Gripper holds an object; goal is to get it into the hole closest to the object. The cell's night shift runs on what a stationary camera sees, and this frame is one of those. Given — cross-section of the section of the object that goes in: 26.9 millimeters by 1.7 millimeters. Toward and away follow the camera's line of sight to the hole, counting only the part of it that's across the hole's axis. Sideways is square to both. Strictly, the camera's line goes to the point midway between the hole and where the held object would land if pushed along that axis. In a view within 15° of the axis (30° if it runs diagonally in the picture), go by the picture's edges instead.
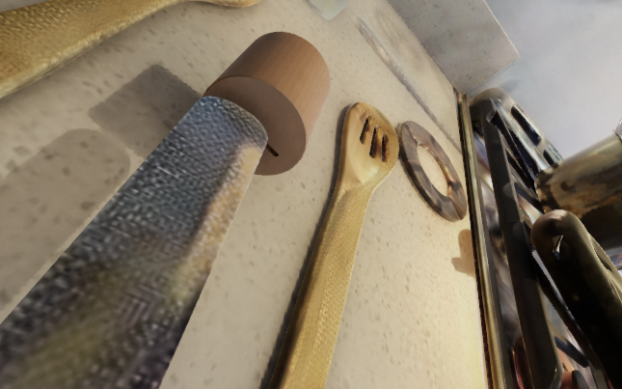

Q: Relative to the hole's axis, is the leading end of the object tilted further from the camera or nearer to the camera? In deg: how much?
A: Further, 5 degrees
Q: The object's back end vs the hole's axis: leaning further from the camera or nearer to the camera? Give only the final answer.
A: Nearer
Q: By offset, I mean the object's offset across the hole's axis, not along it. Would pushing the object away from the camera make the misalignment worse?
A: No
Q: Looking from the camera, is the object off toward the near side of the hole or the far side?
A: Near side
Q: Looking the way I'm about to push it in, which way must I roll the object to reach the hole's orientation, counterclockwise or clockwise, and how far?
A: Clockwise, 16°.
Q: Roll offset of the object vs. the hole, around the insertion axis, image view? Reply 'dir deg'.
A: ccw 16
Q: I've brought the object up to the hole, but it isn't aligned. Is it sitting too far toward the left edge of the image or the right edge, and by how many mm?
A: The left edge, 8.1 mm
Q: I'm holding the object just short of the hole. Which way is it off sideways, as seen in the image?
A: Left.
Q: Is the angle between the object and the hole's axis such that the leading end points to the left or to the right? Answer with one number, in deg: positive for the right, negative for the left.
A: -4
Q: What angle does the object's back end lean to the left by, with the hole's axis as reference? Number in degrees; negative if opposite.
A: -4
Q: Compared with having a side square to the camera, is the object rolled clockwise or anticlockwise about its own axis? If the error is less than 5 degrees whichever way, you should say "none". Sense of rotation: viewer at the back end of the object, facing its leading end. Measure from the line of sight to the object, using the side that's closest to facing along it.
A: none
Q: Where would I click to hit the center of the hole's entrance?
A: [252, 131]
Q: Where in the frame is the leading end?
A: [240, 108]
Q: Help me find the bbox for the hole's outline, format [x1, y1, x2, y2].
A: [224, 104, 278, 155]
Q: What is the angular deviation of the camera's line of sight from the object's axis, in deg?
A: 32 degrees
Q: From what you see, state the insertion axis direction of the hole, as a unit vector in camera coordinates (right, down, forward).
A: [0.22, -0.68, 0.70]
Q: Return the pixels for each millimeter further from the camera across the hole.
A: 2.0
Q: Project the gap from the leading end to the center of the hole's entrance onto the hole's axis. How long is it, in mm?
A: 3.4 mm
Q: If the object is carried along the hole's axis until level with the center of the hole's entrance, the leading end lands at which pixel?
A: [244, 103]
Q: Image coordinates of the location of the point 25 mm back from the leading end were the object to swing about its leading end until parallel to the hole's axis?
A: [211, 146]
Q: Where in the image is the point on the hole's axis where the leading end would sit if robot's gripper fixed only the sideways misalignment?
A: [249, 135]
